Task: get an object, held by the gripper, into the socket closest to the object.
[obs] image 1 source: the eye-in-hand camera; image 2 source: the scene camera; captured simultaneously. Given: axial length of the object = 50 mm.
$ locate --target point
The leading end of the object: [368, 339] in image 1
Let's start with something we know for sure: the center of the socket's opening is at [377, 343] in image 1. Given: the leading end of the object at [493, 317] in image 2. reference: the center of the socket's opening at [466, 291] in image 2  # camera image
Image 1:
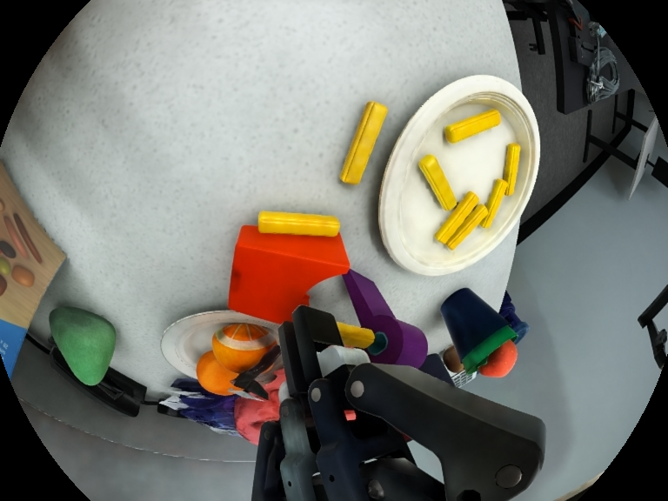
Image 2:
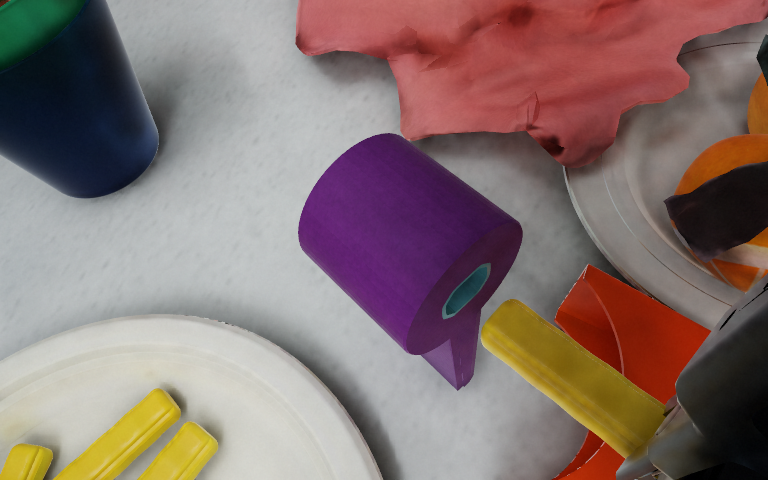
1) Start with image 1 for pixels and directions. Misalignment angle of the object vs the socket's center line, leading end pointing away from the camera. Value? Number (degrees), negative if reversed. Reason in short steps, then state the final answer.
If it were straight, the object would be seen about 38° from end-on
It's seen about 40° from end-on
Its tail end leans 40 - 38 = 2° farther from the camera, so its leading end points closer to the camera
Answer: -2

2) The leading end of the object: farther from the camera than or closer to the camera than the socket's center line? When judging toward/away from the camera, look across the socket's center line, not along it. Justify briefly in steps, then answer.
Image 1: leading end at [368, 339], socket at [377, 343]
Image 2: leading end at [493, 317], socket at [466, 291]
Let g be the gap along the axis, d the offset away from image 1's camera, and s the offset downward in image 1
s ≈ -1.5 mm
In image 1 it looks 6.0 mm out along the axis: 0.58 g + 0.81 d + 0.01 s = 6.0
In image 2 it looks 8.3 mm out along the axis: 0.95 g + 0.27 d - 0.13 s = 8.3
Solving: g = 8.1 mm, d = 1.7 mm
Answer: farther

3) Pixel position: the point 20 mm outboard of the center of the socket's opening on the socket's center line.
[357, 339]

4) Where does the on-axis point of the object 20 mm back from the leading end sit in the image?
[346, 335]

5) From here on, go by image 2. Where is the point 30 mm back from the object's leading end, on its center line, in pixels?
[610, 405]

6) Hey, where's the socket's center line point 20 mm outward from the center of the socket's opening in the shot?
[535, 349]

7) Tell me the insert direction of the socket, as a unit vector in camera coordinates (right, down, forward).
[-0.67, -0.59, 0.45]

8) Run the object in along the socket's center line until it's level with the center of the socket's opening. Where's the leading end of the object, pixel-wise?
[467, 295]

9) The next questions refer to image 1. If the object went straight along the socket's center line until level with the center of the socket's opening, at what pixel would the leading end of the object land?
[375, 340]
